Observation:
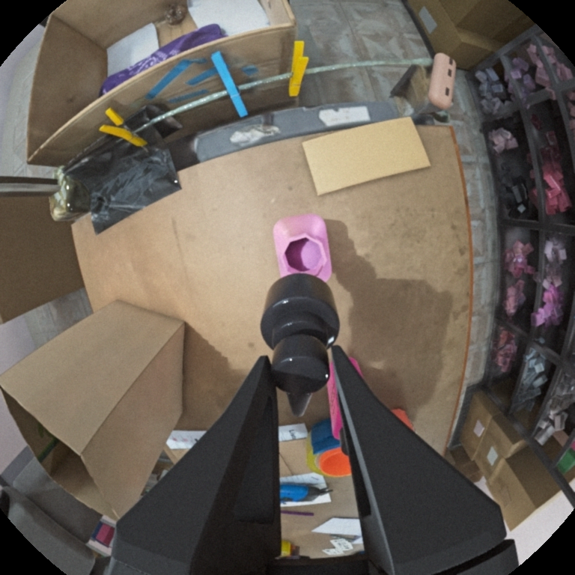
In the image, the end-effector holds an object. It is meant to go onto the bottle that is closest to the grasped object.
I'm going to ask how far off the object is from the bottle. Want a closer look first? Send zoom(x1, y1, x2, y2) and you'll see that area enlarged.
zoom(230, 210, 480, 460)
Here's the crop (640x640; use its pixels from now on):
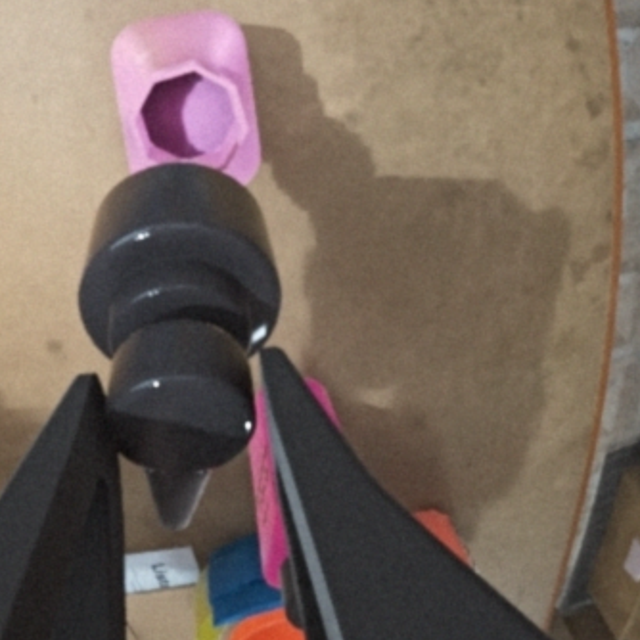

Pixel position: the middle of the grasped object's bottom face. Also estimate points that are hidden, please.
(179, 243)

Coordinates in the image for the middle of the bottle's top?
(188, 124)

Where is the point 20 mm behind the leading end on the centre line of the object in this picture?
(180, 304)

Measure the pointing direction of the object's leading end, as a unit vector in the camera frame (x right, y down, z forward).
[0.04, -0.47, 0.88]

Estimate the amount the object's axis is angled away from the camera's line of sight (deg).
32

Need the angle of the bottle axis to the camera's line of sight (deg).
9

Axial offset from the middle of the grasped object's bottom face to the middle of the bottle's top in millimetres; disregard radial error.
Unclear from nearly end-on: about 24 to 40 mm. A look from the side would settle it.

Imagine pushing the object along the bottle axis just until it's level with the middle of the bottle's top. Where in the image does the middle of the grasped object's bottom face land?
(178, 194)

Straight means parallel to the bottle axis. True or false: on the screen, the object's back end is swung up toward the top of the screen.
False

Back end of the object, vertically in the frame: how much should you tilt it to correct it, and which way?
13°, up

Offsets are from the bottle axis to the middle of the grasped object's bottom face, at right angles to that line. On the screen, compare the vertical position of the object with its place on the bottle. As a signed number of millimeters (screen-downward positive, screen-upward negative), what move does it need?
-18.0 mm

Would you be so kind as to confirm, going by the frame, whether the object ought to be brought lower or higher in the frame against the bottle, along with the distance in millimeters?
Higher, 18.0 mm
